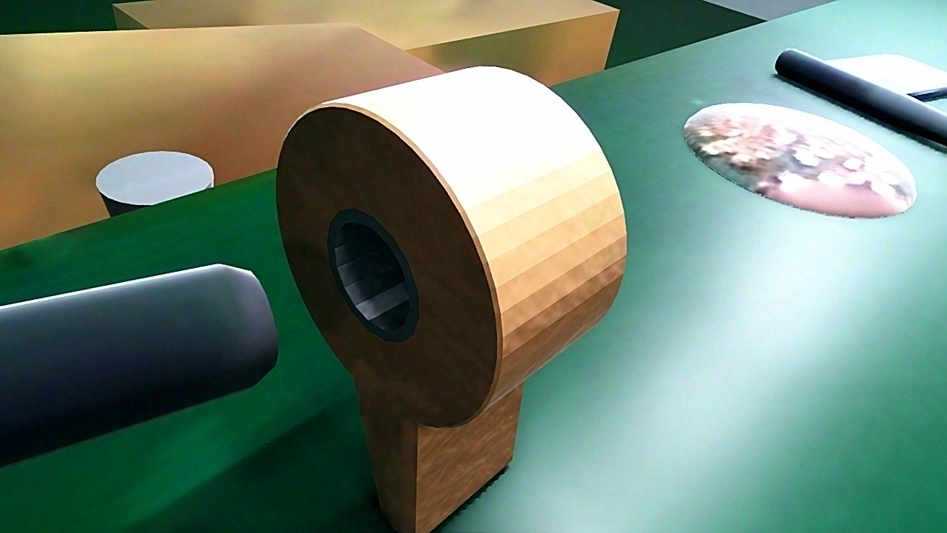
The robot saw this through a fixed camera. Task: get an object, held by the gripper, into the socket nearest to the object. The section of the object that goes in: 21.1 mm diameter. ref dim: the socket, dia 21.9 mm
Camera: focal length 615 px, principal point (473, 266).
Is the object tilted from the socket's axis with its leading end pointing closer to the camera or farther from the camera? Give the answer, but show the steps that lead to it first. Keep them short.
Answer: If it were straight, the object would be seen about 70° from end-on
It's seen about 74° from end-on
Its rear end leans 74 - 70 = 4° farther from the camera, so its leading end points closer to the camera
So: closer
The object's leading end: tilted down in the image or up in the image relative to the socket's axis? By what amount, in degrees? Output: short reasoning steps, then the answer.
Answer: Leading end at (257, 320)
20 mm back along its center line: (126, 354)
If it were straight, that would be at (136, 377)
The difference has a component of 24.9 px up in the image
At about 6.69 px/mm, that's 24.9 / 6.69 = 3.7 mm
Its rear end leans asin(3.7 / 20) = 11° that way, so its leading end points down in the image
So: down, 11 degrees
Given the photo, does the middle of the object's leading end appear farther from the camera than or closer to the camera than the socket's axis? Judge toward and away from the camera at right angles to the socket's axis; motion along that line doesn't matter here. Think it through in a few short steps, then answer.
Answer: Leading end at (257, 320), socket at (370, 277)
Gap along the axis ≈ 21.6 mm
Pushed straight in, it lands at (359, 273)
Its miss has a component of 8.2 px farther from the camera
Scale that way ≈ 2.64 px/mm
Offset = 8.2 / 2.64 = 3.1 mm
So: farther
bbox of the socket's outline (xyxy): [334, 222, 409, 330]
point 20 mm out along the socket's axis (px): (276, 322)
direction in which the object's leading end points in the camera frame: [0.78, -0.20, 0.59]
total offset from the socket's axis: 3.5 mm
